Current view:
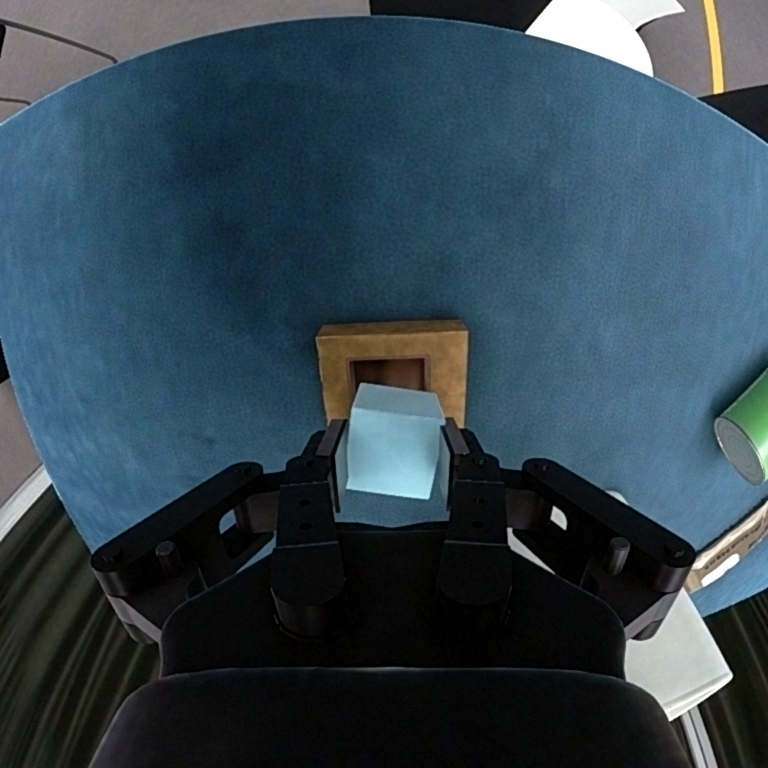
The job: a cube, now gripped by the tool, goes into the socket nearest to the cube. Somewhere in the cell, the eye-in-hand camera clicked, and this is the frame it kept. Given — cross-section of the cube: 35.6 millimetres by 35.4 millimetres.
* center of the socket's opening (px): [389, 393]
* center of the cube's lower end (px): [393, 423]
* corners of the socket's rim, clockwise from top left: [348, 360], [427, 357], [426, 424], [355, 426]
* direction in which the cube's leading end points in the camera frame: [0.03, -0.26, 0.97]
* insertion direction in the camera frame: [0.02, -0.43, 0.90]
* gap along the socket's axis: 0.0146 m
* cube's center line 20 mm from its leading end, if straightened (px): [393, 447]
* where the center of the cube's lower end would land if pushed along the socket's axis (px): [393, 408]
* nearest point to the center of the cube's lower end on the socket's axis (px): [389, 408]
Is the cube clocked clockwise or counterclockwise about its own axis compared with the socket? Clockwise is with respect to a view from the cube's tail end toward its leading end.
clockwise
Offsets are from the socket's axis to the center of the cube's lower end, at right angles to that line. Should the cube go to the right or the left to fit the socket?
It should go to the left.
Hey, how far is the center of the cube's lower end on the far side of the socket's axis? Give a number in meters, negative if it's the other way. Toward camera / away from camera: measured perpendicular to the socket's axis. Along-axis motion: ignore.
+0.0081
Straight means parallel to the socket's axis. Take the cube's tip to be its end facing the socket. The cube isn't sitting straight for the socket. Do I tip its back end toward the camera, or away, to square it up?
Away
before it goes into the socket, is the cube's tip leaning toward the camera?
no
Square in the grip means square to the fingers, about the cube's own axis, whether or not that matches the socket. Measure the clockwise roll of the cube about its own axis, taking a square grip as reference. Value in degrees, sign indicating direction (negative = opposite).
+9.2
